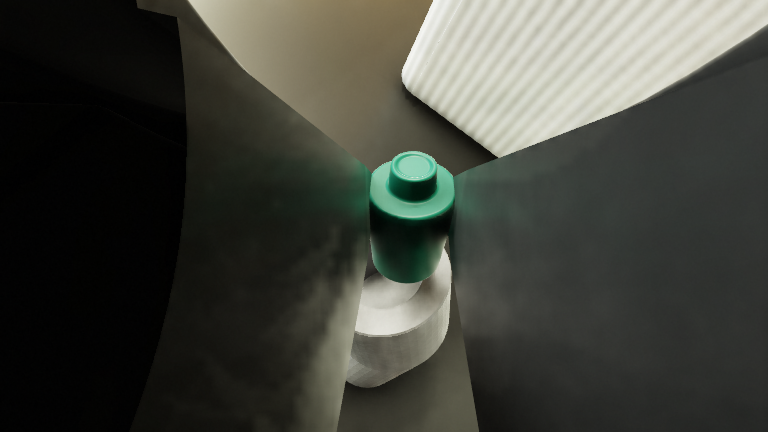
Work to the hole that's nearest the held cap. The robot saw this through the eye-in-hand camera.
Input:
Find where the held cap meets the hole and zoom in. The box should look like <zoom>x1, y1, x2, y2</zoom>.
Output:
<zoom>290, 140, 520, 370</zoom>
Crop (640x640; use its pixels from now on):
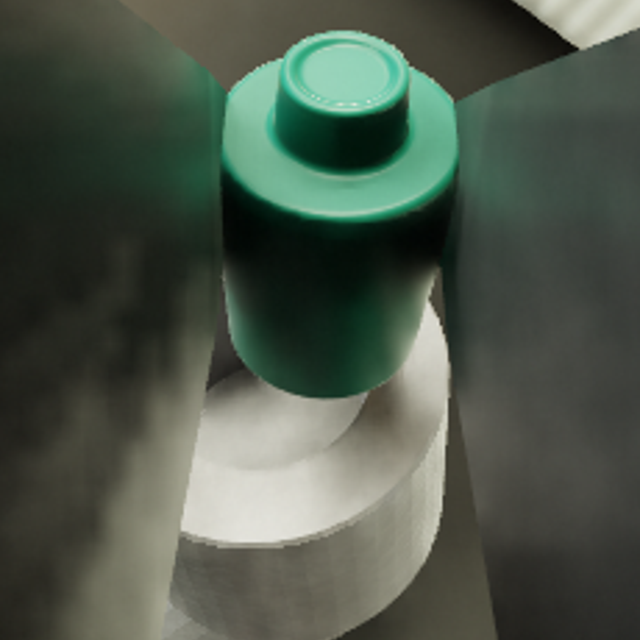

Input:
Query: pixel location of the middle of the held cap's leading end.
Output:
[322, 324]

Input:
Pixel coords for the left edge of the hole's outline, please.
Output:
[146, 382]

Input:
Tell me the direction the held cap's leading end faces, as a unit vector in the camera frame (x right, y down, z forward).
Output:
[0.00, 0.69, 0.72]

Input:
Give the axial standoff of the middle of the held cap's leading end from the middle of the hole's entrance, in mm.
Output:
7.5

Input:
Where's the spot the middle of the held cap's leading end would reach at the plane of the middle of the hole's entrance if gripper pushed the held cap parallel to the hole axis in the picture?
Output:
[327, 366]

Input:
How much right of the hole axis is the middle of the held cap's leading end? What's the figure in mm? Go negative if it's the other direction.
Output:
+6.4

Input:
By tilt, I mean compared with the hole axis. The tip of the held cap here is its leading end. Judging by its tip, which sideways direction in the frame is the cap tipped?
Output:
Left

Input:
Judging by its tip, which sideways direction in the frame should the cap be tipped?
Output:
Right

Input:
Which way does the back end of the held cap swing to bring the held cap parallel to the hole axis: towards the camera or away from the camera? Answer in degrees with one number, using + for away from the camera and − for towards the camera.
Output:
-5

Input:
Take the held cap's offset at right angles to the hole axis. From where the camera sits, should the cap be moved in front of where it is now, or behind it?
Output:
behind

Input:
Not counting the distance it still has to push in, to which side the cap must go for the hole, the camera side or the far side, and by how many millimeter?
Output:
To the far side, 1.3 mm.

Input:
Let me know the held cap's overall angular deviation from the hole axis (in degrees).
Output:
8
